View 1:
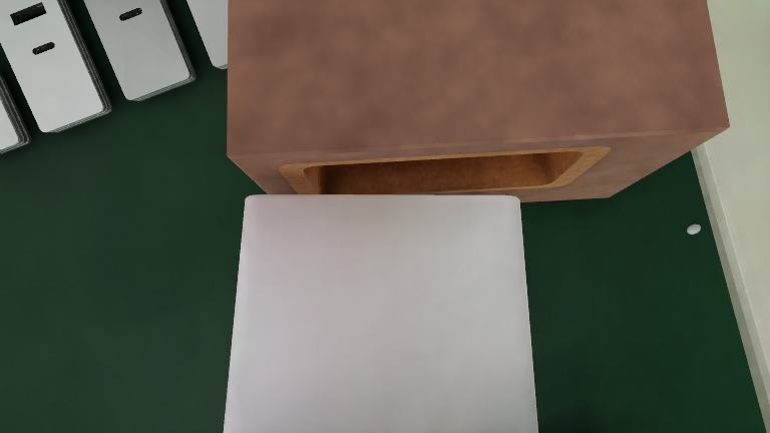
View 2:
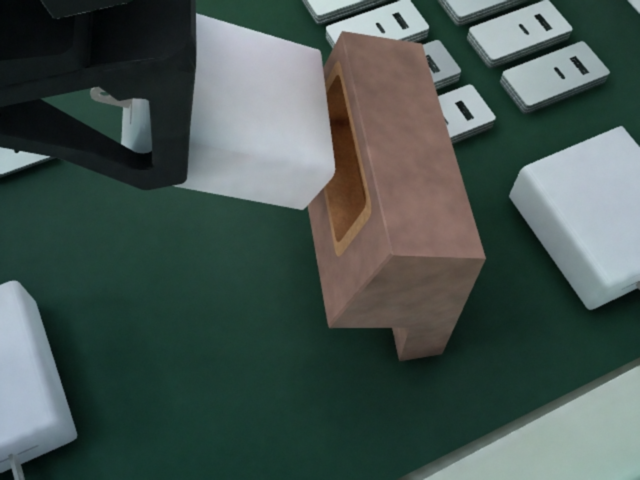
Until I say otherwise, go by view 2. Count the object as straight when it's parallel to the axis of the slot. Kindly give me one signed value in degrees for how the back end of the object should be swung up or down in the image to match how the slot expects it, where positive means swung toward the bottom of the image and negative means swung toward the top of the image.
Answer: +7°

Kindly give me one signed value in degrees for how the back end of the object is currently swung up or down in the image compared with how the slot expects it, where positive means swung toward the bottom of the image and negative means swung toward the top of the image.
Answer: -7°

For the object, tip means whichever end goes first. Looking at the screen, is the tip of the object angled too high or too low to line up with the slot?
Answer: Too low

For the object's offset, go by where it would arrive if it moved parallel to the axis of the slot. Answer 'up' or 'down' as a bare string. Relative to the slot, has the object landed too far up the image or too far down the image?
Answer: up

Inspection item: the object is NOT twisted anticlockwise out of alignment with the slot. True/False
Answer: True

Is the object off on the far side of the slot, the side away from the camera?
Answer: Yes

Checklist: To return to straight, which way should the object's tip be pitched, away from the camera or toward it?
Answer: The tip should be pitched 4° toward the camera.

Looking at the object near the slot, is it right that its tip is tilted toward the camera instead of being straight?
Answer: No
